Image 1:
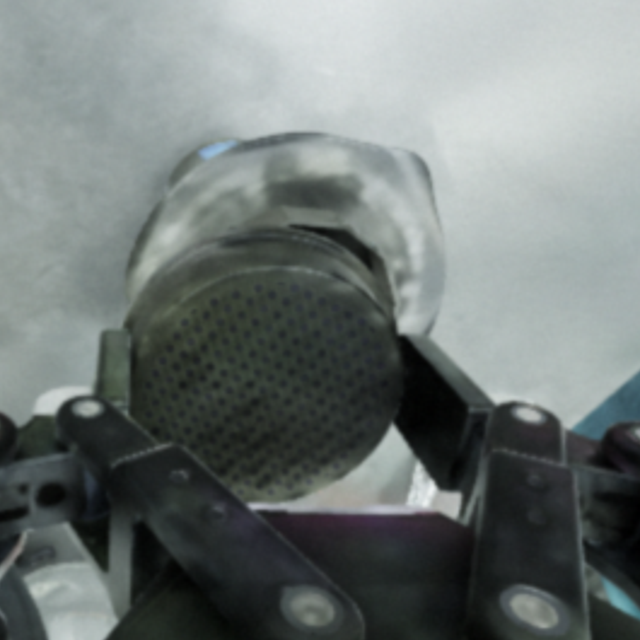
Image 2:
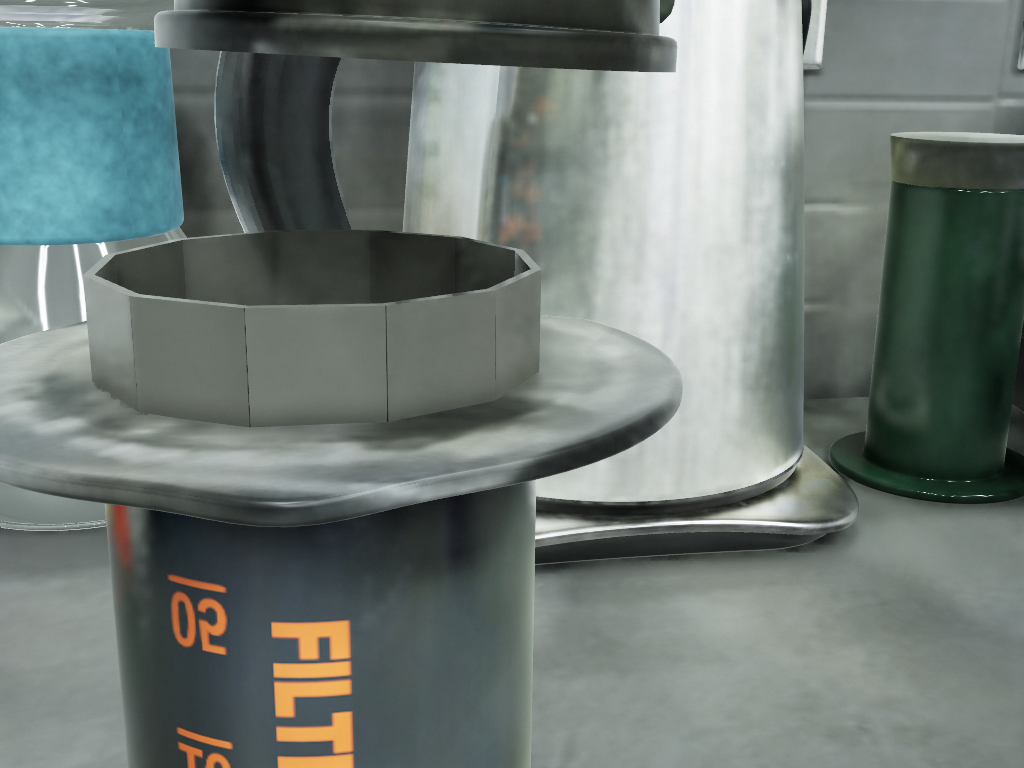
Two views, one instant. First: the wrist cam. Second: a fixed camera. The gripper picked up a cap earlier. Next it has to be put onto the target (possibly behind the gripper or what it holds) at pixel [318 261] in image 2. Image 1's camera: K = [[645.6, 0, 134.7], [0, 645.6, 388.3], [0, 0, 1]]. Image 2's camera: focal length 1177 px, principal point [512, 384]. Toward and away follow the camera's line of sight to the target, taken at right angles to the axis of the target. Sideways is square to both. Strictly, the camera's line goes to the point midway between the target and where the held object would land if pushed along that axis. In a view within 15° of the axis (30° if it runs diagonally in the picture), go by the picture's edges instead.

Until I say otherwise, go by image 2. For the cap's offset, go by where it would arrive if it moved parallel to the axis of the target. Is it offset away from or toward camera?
Away

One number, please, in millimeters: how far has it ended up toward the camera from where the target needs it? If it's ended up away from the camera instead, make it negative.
-11 mm

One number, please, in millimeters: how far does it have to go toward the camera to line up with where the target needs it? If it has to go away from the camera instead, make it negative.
+11 mm

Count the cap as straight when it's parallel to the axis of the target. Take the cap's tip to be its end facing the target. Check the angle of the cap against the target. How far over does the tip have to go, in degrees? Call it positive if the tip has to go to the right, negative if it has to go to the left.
+1.5°

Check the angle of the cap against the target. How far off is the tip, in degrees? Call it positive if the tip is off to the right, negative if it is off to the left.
-1.5°

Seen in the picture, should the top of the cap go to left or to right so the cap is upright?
left

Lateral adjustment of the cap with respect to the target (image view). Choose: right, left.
Left
